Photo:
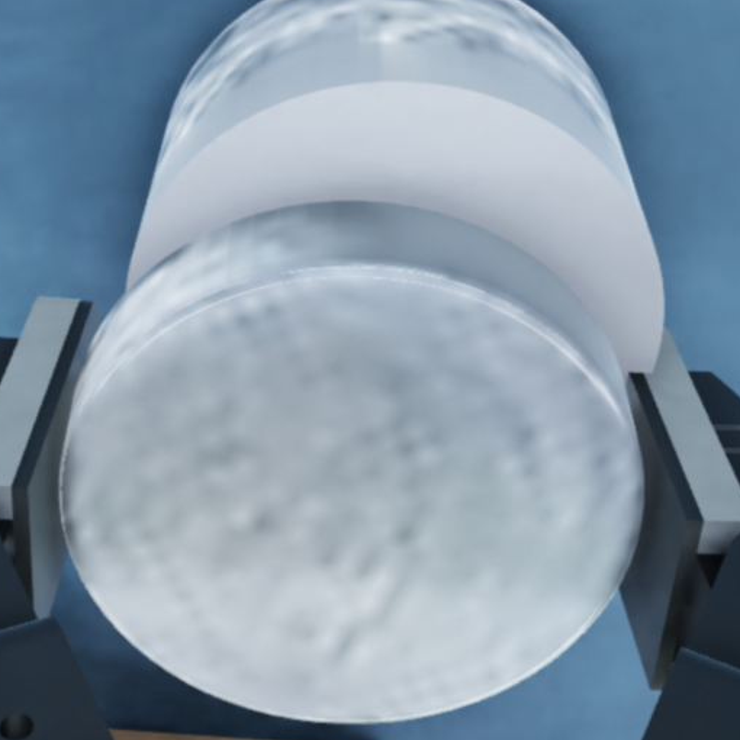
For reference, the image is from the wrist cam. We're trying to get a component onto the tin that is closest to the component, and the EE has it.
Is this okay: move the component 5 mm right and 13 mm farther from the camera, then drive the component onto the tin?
No. That move goes the wrong way. Move the component 5 mm right and 13 mm closer to the camera. Then slide it straight on.
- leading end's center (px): (348, 444)
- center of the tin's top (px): (391, 326)
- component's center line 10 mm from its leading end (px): (349, 503)
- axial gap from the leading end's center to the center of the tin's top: 4 mm
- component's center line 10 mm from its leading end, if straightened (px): (347, 505)
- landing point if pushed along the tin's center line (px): (348, 423)
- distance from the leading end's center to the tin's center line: 14 mm
